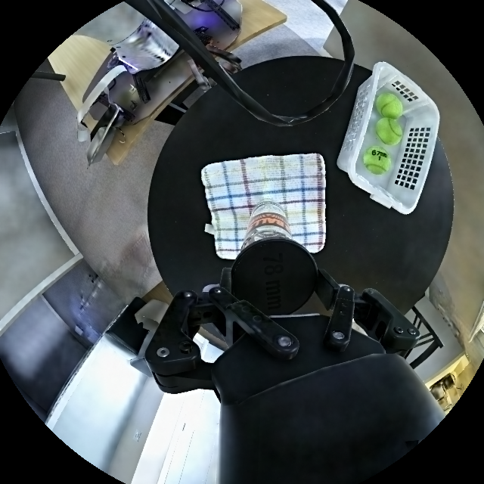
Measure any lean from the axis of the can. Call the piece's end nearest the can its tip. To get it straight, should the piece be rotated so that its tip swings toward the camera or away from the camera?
Toward the camera
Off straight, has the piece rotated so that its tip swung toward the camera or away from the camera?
Away from the camera
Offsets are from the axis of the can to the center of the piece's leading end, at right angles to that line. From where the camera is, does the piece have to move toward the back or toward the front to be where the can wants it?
back
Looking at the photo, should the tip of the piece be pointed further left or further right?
It should be pointed further right.
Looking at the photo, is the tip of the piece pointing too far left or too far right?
It's pointing too far left.
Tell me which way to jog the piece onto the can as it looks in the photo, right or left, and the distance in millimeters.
Left, 4.8 millimeters
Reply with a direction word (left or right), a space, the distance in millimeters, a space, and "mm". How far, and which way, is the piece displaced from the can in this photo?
right 4.8 mm
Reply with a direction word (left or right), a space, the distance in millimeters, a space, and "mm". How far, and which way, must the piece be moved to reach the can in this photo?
left 4.8 mm
